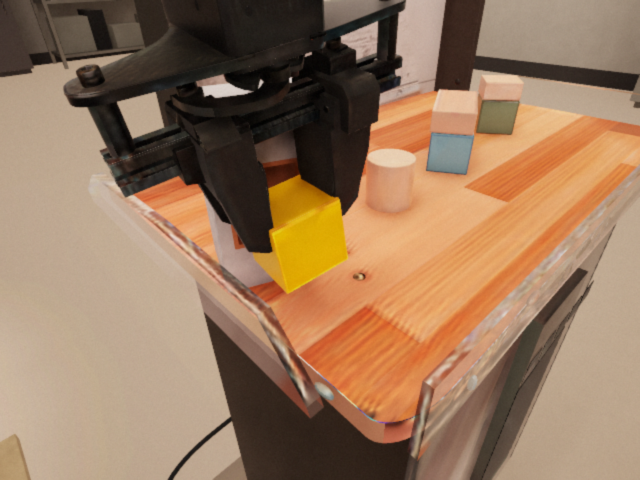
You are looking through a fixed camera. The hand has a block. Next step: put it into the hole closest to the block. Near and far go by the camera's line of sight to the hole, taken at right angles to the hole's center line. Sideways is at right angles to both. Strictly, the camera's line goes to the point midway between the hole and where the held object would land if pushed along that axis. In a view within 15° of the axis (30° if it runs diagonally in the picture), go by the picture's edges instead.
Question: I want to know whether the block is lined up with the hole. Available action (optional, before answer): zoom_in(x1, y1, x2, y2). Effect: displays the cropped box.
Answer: zoom_in(200, 130, 360, 290)
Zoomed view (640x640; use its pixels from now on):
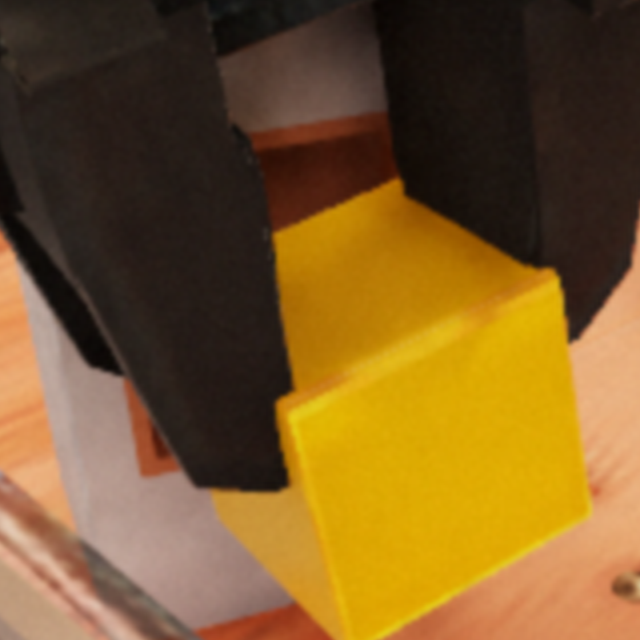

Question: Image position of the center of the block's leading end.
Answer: (305, 349)

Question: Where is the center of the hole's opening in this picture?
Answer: (288, 295)

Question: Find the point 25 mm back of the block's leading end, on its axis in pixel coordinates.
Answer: (438, 453)

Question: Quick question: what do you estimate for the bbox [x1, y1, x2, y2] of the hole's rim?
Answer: [109, 120, 439, 461]

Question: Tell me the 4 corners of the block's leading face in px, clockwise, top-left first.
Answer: (142, 285), (397, 169), (443, 403), (218, 522)

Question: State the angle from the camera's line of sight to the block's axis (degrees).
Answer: 39°

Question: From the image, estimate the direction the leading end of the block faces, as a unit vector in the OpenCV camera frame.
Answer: [-0.57, -0.43, 0.70]

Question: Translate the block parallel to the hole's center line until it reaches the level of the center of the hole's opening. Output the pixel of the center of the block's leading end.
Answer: (293, 328)

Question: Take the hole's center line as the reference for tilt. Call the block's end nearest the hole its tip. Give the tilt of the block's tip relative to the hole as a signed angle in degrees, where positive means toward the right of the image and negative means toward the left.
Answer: -13°

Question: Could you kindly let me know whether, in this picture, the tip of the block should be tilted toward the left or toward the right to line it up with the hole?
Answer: The tip should be tilted toward the right.

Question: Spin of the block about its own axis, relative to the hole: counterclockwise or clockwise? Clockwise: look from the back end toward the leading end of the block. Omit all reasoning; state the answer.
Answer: Counterclockwise

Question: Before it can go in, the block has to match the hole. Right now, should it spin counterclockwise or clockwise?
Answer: clockwise

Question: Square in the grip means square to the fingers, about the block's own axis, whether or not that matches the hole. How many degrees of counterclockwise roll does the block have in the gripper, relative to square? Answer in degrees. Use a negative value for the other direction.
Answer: 0

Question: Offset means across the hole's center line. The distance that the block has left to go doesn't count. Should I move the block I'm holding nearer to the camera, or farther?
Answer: I should move it nearer.

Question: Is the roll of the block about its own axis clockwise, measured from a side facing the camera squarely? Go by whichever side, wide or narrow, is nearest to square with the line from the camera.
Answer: Yes
